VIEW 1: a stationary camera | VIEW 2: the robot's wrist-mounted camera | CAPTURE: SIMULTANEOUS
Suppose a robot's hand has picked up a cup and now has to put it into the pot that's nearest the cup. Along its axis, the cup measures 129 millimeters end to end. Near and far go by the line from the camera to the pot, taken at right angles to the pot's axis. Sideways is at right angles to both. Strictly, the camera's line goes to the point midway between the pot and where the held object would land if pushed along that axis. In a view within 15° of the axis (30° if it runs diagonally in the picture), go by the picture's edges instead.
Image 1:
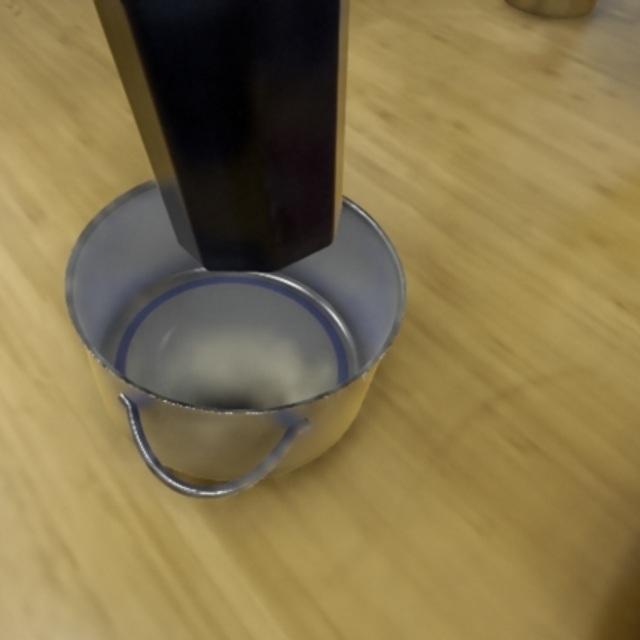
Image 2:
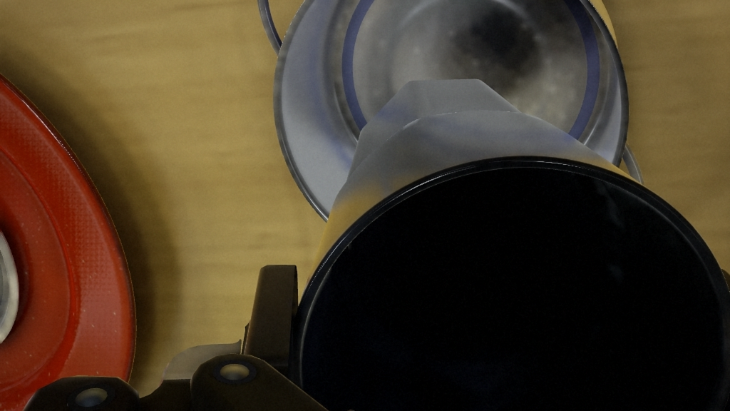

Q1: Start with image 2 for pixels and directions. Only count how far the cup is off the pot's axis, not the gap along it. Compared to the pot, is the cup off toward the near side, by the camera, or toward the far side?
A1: Toward the far side, 8.2 mm.

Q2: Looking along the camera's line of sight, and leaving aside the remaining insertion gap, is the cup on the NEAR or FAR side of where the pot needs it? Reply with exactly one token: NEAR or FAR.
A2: FAR

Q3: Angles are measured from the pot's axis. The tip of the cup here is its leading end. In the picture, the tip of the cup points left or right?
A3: left

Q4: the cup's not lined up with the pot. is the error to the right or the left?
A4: to the right

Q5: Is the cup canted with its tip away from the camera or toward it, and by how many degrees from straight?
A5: Tip away from the camera, 10°
